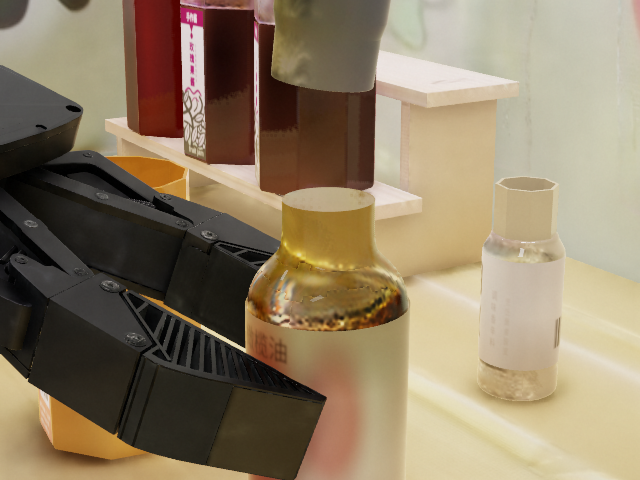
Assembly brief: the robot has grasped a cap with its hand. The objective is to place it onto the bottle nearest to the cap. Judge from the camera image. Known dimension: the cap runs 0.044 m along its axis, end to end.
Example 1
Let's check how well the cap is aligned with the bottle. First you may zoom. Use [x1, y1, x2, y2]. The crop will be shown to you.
[170, 0, 490, 320]
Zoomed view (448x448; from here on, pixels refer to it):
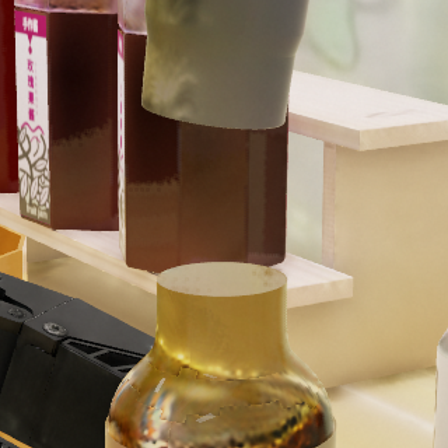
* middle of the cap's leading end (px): [212, 113]
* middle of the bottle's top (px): [222, 278]
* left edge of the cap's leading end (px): [140, 104]
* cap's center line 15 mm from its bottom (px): [223, 32]
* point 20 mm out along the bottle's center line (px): [222, 175]
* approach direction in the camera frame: [0.00, 0.96, 0.29]
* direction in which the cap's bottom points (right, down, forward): [-0.13, 0.95, 0.29]
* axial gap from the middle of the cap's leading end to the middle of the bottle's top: 32 mm
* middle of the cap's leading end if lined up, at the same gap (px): [223, 113]
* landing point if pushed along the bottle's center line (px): [212, 278]
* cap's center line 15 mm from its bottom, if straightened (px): [213, 32]
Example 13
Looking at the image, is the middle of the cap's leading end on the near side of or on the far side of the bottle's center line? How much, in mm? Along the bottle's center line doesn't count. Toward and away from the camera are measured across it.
0 mm
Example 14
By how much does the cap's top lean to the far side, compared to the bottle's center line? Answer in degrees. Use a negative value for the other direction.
0
